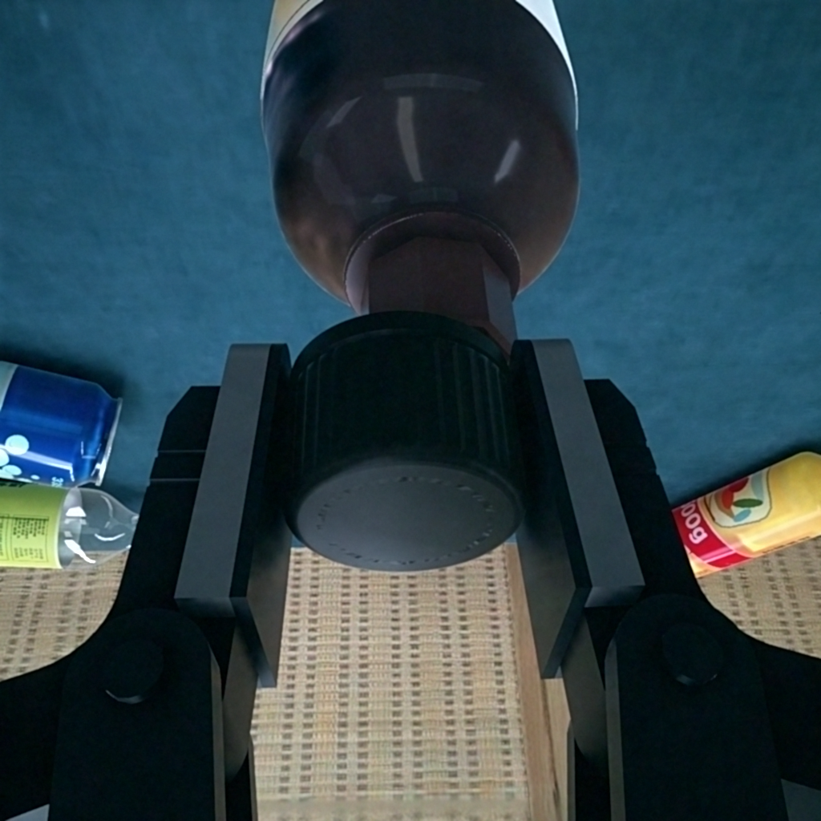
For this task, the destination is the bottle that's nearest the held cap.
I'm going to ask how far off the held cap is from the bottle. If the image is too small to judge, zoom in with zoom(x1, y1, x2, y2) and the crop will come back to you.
zoom(120, 210, 600, 690)
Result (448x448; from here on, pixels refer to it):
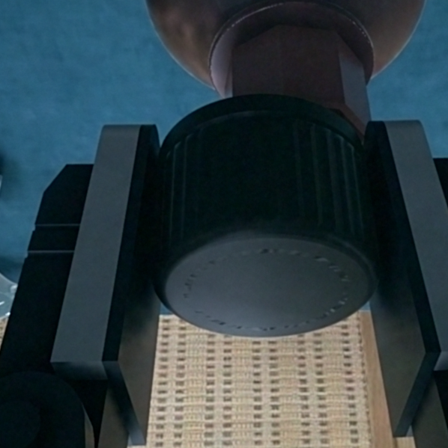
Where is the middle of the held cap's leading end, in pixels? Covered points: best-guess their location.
(262, 169)
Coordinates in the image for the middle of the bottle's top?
(298, 147)
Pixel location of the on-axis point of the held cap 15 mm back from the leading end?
(266, 260)
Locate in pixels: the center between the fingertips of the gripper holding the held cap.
(264, 197)
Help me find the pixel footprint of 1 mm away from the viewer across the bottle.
3.6
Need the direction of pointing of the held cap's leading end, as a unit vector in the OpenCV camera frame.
[-0.04, -0.80, 0.59]
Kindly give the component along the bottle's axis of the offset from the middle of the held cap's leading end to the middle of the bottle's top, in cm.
1.2 cm
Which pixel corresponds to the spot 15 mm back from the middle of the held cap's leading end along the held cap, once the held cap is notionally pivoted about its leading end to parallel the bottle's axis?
(264, 262)
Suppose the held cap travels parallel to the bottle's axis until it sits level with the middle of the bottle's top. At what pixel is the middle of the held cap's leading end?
(260, 105)
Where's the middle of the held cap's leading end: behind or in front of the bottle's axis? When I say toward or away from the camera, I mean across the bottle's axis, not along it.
in front
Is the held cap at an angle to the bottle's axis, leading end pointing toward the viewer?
no
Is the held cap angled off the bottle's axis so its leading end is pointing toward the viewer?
no
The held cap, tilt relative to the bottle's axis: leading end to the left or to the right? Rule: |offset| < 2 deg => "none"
none
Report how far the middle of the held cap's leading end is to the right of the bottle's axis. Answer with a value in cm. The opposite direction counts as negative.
-0.6
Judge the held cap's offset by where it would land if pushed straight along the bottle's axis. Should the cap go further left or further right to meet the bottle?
right
